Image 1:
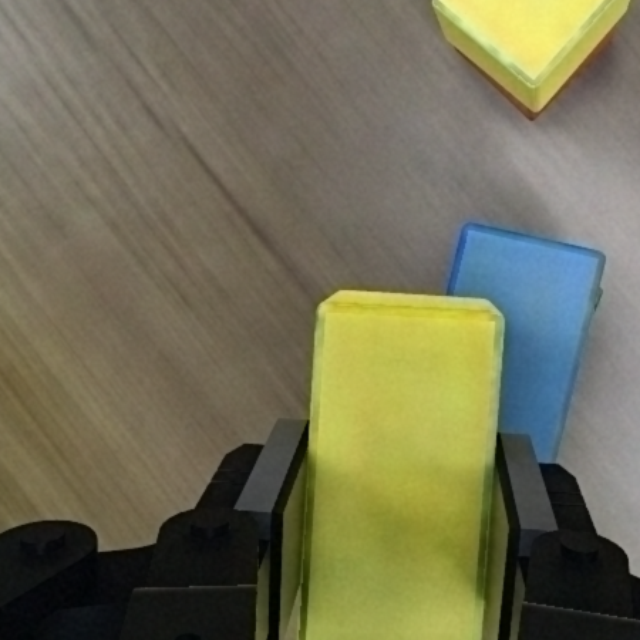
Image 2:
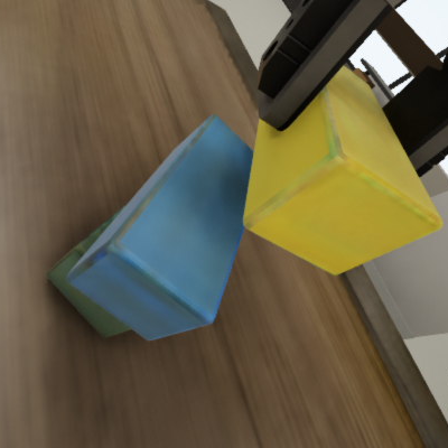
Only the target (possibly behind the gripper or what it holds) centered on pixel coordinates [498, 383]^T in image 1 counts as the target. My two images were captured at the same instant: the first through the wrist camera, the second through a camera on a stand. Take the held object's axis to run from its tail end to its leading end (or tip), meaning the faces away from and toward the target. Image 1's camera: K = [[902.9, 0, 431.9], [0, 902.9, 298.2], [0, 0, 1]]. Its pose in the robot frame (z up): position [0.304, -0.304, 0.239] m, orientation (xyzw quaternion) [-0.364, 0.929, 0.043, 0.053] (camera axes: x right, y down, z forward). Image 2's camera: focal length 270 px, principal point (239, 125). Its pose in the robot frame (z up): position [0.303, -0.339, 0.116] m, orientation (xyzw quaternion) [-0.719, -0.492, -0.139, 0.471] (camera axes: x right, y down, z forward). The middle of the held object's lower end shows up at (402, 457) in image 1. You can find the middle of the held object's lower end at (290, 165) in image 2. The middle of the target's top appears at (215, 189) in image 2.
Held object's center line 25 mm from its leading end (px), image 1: (399, 495)
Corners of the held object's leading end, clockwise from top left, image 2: (261, 95), (316, 132), (336, 279), (240, 227)
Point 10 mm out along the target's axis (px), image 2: (237, 174)
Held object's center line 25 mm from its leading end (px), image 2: (348, 115)
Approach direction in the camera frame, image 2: [-0.66, 0.54, 0.52]
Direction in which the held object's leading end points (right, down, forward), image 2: [-0.55, 0.63, 0.54]
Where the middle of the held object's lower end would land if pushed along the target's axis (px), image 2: (257, 184)
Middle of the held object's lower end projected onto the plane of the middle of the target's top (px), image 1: (414, 441)
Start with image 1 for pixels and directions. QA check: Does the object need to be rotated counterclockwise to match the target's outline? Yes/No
No
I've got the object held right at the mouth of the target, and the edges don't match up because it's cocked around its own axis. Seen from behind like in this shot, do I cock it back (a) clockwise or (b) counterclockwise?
a
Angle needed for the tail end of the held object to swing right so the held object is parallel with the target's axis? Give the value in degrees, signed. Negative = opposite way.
-8
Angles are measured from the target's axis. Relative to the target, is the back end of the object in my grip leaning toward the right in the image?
Yes
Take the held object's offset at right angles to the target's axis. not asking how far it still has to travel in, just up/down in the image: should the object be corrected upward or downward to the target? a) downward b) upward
b
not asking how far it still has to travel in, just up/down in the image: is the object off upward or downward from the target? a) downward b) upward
a
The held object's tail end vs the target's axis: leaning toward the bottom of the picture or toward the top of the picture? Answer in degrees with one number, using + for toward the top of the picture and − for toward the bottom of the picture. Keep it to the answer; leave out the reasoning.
-1
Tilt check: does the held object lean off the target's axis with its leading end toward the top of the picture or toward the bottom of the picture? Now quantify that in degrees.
Up, 1°
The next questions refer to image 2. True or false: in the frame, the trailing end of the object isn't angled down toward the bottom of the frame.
True
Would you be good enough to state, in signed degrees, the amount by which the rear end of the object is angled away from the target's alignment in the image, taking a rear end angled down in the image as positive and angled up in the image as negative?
-7°
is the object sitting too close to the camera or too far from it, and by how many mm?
too far from the camera, 20 mm
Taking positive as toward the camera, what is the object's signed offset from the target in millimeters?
-20 mm
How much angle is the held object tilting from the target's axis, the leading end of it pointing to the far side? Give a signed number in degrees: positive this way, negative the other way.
4
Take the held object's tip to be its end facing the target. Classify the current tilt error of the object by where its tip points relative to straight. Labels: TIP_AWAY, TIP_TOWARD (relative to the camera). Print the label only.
TIP_AWAY
